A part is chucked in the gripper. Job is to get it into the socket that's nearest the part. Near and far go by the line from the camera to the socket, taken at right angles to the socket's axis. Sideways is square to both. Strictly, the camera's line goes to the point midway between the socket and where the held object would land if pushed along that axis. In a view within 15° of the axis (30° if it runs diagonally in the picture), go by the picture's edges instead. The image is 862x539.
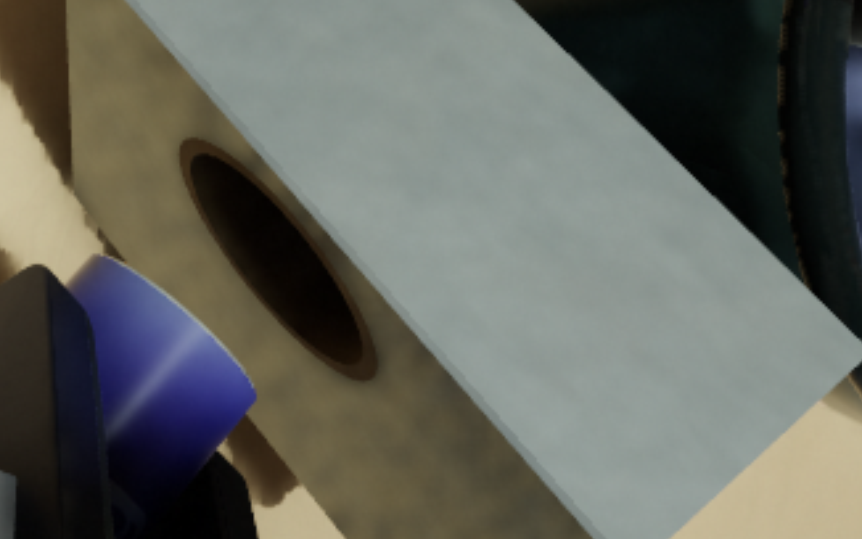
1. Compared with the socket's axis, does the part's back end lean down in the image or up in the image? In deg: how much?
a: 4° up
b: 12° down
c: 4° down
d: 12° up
b
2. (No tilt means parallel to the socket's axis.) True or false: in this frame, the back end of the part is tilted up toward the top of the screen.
False
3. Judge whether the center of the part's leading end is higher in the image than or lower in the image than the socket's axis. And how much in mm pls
higher, 1 mm
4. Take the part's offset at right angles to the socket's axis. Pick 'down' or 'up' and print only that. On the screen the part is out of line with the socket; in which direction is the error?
up
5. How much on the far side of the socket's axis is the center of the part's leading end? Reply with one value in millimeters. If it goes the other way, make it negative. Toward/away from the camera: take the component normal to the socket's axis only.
-7
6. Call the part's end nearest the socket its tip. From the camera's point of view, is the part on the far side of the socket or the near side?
The near side
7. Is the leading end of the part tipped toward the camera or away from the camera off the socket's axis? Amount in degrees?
away, 1°
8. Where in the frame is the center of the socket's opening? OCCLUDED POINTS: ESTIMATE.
(272, 259)
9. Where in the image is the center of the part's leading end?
(173, 323)
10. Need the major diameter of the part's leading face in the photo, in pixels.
220 px
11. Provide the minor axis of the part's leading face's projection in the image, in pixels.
41 px
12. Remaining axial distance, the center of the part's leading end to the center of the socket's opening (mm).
13 mm
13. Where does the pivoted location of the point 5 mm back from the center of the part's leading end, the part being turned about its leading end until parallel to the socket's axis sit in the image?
(128, 358)
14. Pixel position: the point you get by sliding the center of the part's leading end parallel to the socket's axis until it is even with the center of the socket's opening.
(282, 240)
